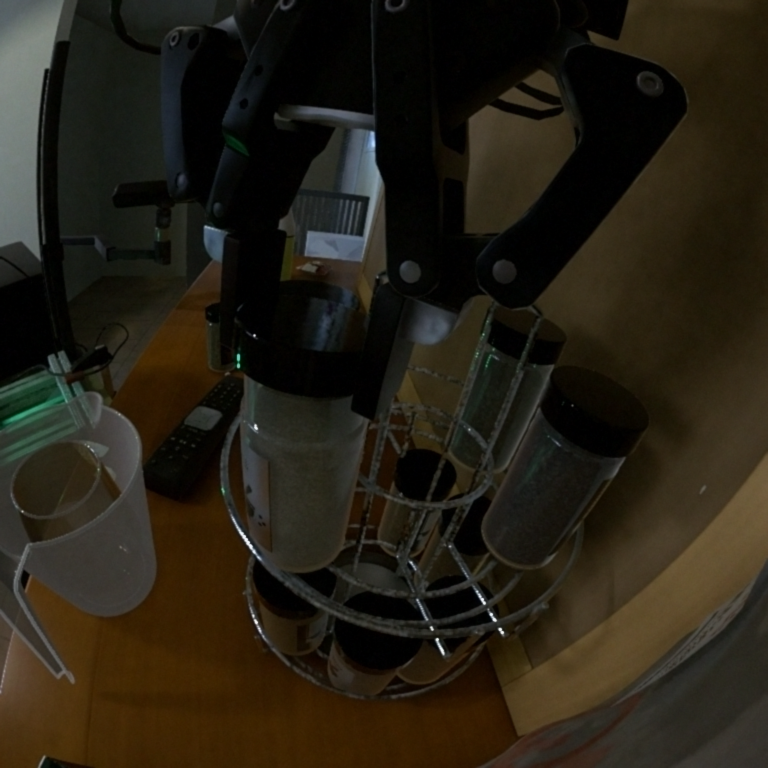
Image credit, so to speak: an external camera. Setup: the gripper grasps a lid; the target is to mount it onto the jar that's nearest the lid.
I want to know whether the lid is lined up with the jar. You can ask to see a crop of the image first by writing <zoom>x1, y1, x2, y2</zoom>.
<zoom>170, 280, 400, 510</zoom>
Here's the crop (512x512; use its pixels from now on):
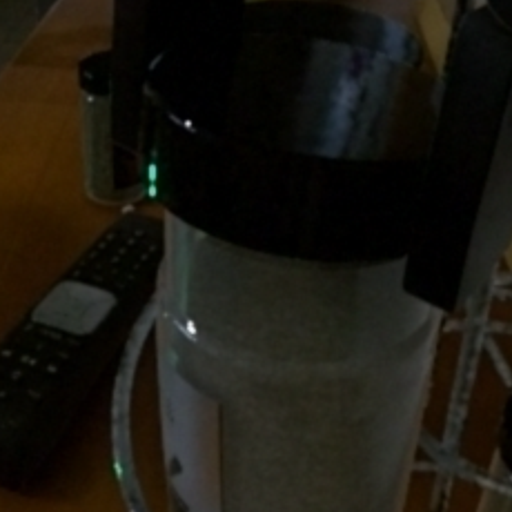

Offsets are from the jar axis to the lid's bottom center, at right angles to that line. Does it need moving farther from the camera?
No.

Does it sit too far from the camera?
Yes.

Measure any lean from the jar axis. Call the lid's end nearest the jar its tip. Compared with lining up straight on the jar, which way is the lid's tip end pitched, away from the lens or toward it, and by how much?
Toward the lens, 3.3°

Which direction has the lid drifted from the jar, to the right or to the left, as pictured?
It has drifted to the left.

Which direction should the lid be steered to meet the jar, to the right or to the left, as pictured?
It should be steered to the right.

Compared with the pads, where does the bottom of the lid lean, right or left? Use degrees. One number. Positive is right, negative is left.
1.3

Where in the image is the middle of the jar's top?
(301, 272)

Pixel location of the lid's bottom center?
(301, 173)

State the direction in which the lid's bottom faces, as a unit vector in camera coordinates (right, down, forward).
[-0.24, 0.86, 0.45]

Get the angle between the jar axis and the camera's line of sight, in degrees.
54.2

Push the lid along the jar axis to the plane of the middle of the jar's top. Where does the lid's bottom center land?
(294, 264)
